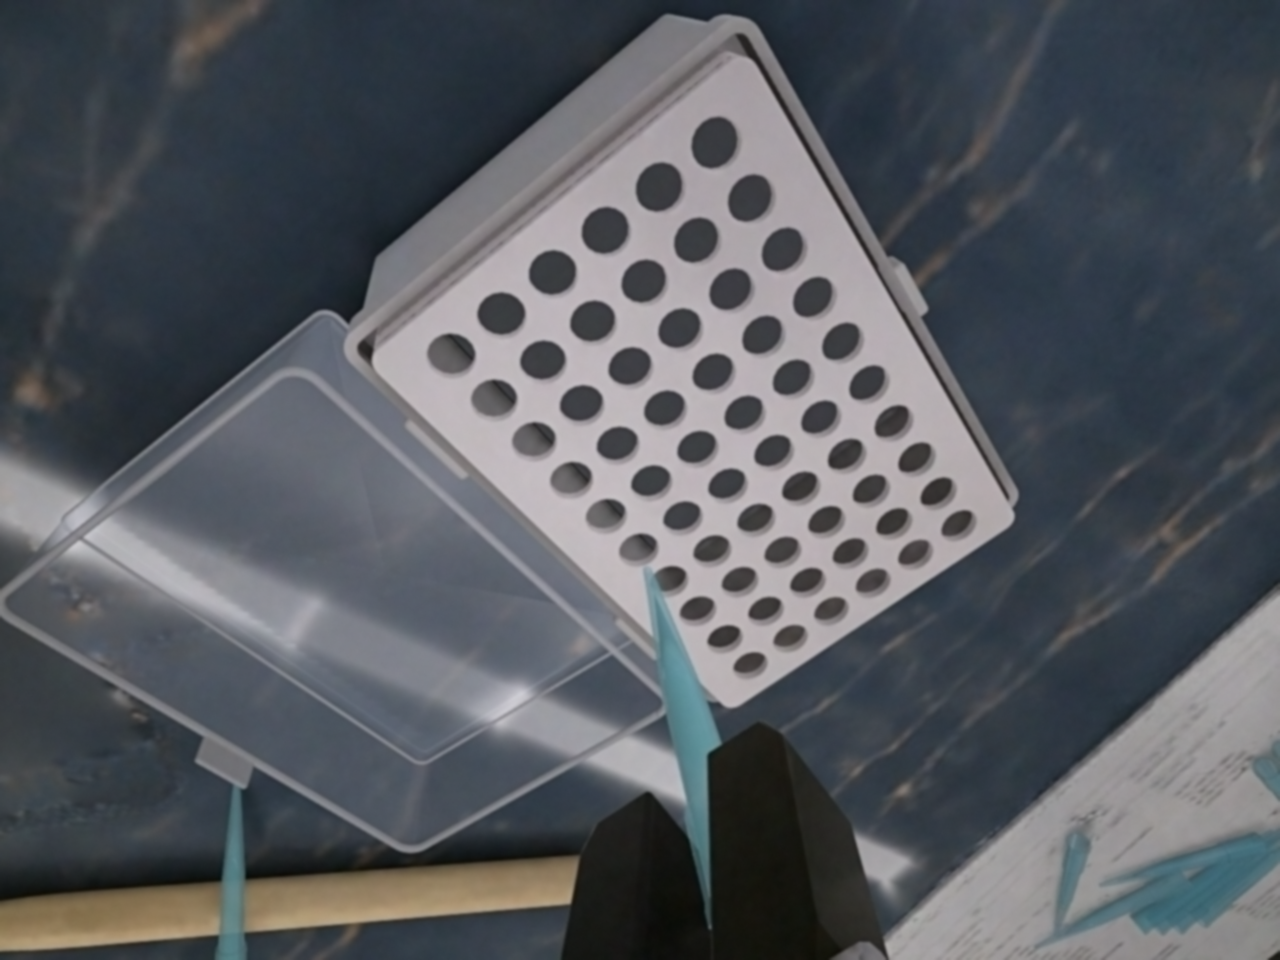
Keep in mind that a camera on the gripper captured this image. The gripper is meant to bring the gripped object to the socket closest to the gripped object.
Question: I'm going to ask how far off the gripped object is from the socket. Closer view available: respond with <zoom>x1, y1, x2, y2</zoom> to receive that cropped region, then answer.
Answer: <zoom>550, 500, 740, 690</zoom>
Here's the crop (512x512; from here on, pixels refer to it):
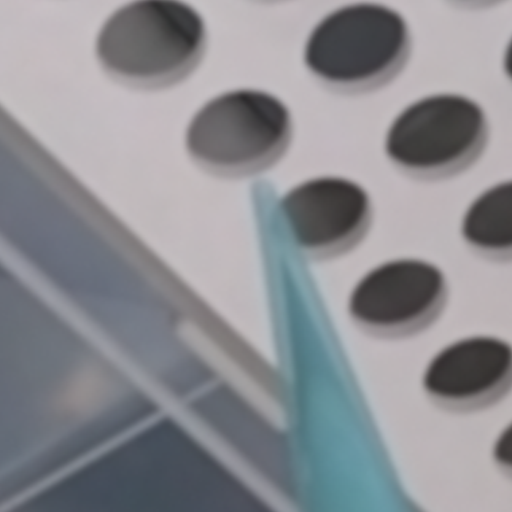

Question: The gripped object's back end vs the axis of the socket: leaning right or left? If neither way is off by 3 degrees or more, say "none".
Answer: none

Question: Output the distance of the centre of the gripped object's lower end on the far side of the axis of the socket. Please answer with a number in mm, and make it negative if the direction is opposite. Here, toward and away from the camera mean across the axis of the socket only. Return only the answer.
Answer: -2

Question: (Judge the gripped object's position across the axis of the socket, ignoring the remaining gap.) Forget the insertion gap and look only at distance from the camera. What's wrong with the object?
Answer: Too close to the camera.

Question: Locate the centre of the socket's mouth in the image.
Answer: (240, 136)

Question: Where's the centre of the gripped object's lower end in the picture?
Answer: (261, 187)

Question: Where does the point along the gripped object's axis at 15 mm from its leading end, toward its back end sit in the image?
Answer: (302, 329)

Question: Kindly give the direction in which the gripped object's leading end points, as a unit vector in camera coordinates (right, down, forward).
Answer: [-0.16, -0.51, 0.85]

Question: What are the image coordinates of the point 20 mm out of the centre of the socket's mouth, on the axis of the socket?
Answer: (299, 313)

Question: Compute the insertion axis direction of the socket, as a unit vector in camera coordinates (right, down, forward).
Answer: [-0.19, -0.50, 0.84]

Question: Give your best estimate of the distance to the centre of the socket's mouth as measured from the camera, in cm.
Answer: 16.8 cm

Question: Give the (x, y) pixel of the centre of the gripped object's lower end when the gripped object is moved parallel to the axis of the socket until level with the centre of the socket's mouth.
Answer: (237, 115)

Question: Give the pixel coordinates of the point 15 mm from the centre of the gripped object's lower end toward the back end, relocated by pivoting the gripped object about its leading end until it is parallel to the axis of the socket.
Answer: (308, 328)

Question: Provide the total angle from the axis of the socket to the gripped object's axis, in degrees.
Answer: 2 degrees
